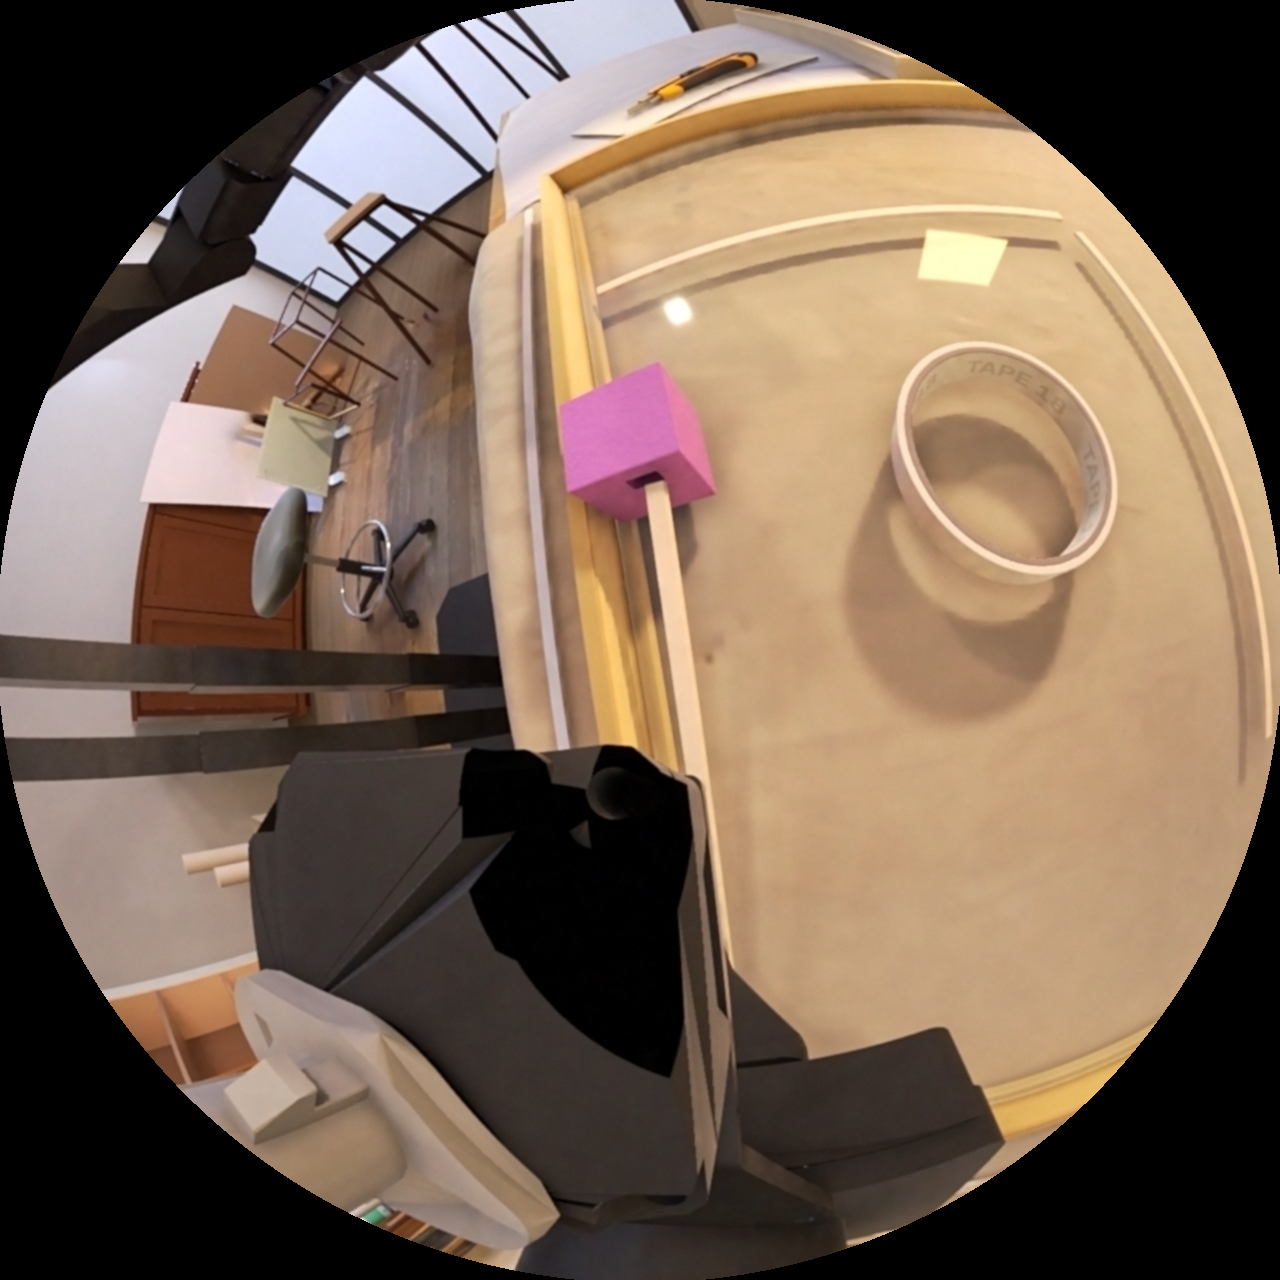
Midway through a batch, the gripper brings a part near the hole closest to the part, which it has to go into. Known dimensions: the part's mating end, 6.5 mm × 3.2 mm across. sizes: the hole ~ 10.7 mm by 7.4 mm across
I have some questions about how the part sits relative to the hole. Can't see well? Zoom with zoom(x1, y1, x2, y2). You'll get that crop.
zoom(600, 430, 750, 580)
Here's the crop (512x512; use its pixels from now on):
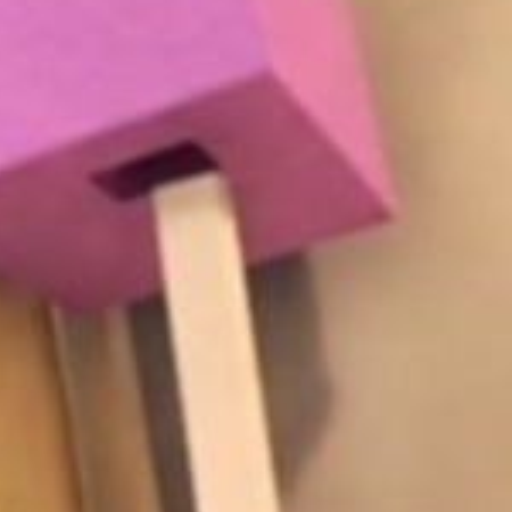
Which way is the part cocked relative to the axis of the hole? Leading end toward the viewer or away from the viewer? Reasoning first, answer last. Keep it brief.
Leading end at (189, 185)
20 mm back along its center line: (231, 407)
If it were straight, that would be at (228, 400)
The difference has a component of 8.8 px away from the viewer
At about 3.75 px/mm, that's 8.8 / 3.75 = 2.3 mm
Its tail end leans asin(2.3 / 20) = 7° that way, so its leading end points toward the viewer
=> Toward
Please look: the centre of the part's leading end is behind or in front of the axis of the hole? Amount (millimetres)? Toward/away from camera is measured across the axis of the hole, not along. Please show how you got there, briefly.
Leading end at (189, 185), hole at (155, 172)
Gap along the axis ≈ 4.2 mm
Pushed straight in, it lands at (182, 142)
Its miss has a component of 24.6 px toward the viewer
Scale that way ≈ 5.16 px/mm
Offset = 24.6 / 5.16 = 4.8 mm
=> 4.8 mm in front
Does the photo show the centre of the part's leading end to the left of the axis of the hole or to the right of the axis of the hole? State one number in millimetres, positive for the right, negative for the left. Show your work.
Leading end at (189, 185), hole at (155, 172)
Gap along the axis ≈ 4.2 mm
Pushed straight in, it lands at (182, 142)
Its miss has a component of 31.9 px to the right
Scale that way ≈ 11.36 px/mm
Offset = 31.9 / 11.36 = 2.8 mm
=> 2.8
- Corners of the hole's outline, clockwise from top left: (83, 177), (192, 138), (225, 168), (120, 204)
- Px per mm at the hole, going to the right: 11.2
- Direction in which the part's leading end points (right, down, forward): [-0.17, -0.99, 0.01]
